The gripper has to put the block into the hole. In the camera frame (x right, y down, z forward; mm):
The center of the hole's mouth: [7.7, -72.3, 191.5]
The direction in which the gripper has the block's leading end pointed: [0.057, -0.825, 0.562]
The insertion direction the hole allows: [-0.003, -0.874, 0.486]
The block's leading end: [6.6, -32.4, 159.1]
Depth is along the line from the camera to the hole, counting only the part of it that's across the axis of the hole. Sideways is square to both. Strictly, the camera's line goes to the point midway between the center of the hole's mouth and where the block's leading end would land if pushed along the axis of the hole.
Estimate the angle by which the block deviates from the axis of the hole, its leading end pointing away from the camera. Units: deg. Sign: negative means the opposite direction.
5

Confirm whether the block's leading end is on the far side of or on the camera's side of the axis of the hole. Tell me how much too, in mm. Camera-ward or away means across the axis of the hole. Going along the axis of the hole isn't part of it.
camera's side, 9.0 mm

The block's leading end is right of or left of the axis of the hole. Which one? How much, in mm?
left, 0.8 mm

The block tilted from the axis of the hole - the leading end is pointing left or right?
right
